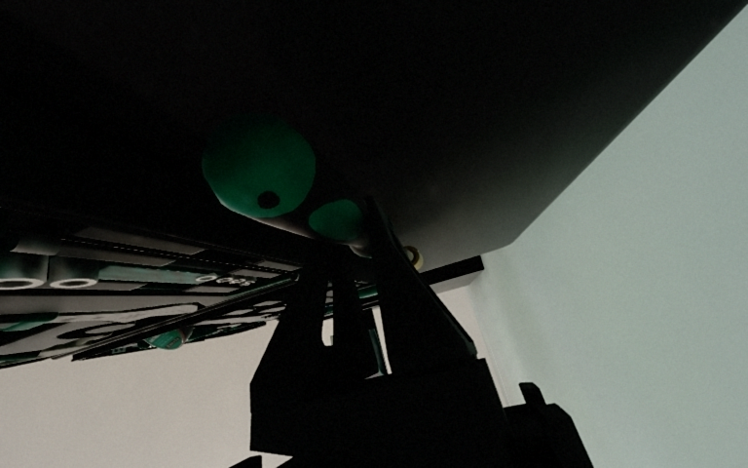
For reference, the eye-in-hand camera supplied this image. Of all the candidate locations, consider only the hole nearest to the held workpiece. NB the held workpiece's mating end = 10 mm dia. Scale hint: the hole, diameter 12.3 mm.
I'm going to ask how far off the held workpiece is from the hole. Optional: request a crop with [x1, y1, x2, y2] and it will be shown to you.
[370, 210, 470, 310]
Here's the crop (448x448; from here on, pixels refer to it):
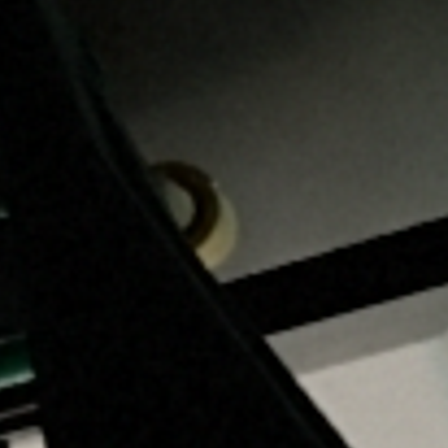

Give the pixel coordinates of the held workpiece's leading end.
[170, 210]

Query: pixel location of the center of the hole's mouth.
[170, 209]

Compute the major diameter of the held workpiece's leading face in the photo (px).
48

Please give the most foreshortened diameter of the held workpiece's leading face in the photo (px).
47

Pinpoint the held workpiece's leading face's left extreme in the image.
[146, 211]

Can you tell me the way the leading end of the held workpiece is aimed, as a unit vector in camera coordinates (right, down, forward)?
[0.32, 0.20, 0.93]

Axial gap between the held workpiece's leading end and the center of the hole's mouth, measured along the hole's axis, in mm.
Hard to tell when looking along the axis: about 0 to 23 mm. A look from the side would settle it.

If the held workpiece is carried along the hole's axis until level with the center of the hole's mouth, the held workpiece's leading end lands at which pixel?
[175, 214]

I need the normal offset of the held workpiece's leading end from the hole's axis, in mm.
1.6
